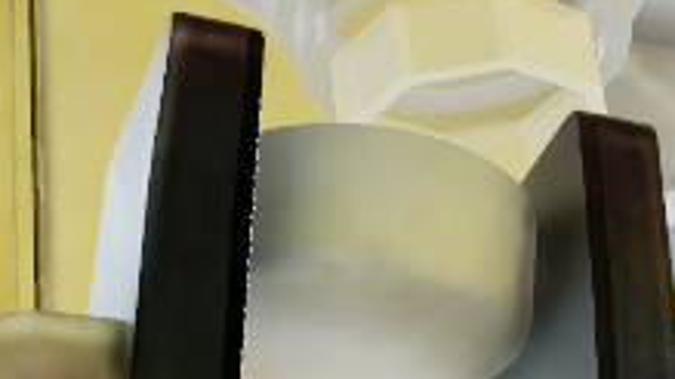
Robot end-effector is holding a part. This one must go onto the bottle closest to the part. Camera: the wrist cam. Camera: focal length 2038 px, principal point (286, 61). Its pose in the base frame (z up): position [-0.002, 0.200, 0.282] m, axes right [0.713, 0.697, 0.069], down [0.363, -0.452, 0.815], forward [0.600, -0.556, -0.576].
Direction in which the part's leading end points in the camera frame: [0.09, -0.84, 0.54]
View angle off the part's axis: 62°
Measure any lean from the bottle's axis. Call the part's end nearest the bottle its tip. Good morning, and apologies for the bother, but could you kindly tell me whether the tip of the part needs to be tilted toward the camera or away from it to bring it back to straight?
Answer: Away
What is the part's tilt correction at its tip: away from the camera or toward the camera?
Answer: The tip needs 2° away from the camera.
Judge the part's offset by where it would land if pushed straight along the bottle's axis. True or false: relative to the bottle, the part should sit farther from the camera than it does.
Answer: True
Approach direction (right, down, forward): [-0.07, -0.81, 0.58]
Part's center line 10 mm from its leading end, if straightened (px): (368, 325)
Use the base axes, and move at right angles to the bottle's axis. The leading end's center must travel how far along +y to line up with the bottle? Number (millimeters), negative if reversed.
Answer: 6.8
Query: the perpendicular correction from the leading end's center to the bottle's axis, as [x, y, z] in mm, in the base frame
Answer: [7.9, 6.8, 0.0]
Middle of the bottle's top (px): (476, 139)
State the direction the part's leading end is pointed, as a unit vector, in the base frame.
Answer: [0.08, 0.14, -0.99]
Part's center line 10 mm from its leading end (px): (348, 327)
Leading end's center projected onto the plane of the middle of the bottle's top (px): (349, 142)
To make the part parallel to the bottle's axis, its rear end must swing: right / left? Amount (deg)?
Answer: 9° right
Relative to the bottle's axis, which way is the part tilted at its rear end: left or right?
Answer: Left
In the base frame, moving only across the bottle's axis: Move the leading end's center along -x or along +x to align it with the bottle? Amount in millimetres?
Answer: 7.9 mm +x
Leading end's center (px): (357, 212)
